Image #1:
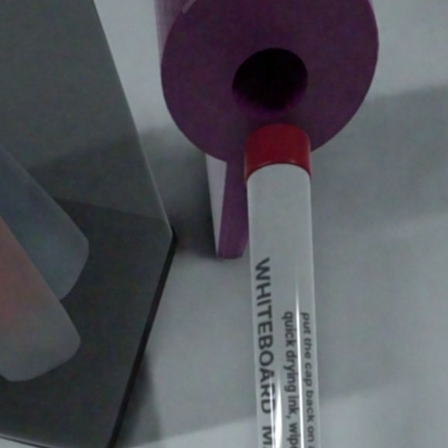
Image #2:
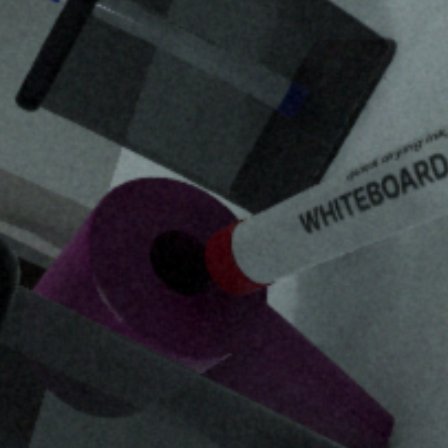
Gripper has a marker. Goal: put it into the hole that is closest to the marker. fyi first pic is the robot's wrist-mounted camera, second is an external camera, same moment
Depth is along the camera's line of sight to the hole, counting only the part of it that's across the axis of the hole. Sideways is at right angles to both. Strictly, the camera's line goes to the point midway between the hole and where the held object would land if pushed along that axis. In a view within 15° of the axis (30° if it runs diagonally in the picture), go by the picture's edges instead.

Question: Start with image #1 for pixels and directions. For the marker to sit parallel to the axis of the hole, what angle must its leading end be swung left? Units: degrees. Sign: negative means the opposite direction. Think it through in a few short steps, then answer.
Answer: Leading end at (276,145)
50 mm back along its center line: (287,397)
If it were straight, that would be at (312,388)
The difference has a component of 27.3 px left
At about 5.37 px/mm, that's 27.3 / 5.37 = 5.1 mm
Its back end leans asin(5.1 / 50) = 6° that way, so its leading end points right
So: 6
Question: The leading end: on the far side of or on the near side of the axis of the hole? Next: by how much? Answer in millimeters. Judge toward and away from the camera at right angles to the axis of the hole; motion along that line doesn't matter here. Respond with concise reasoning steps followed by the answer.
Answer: Image #1: leading end at (276,145), hole at (269,86)
Image #2: leading end at (231,263), hole at (183,262)
Let g be the gap along the axis, d the offset away from image #1's camera, and s the offset to the right in image #1
s ≈ -0.3 mm
In image #1 it looks 9.3 mm out along the axis: 0.68 g + 0.73 d = 9.3
In image #2 it looks 6.2 mm across the axis (down is positive): 0.85 d - 0.53 s = 6.2
Solving: g = 6.0 mm, d = 7.1 mm
So: 7.1 mm to the far side
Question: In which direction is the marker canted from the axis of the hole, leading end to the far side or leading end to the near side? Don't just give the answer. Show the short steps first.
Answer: If it were straight, the marker would be seen about 48° from end-on
It's seen about 58° from end-on
Its back end leans 58 - 48 = 10° to the far side, so its leading end points to the near side
So: near side
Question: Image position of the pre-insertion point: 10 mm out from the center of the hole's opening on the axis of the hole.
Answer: (276,133)
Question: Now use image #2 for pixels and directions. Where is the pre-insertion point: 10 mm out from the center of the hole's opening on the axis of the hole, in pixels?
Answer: (209,238)
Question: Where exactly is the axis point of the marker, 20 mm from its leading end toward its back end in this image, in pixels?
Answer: (306,229)
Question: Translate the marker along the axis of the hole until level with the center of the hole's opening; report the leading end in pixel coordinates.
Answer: (215,276)
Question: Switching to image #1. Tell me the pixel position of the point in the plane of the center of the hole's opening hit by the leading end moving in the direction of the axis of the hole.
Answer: (273,119)
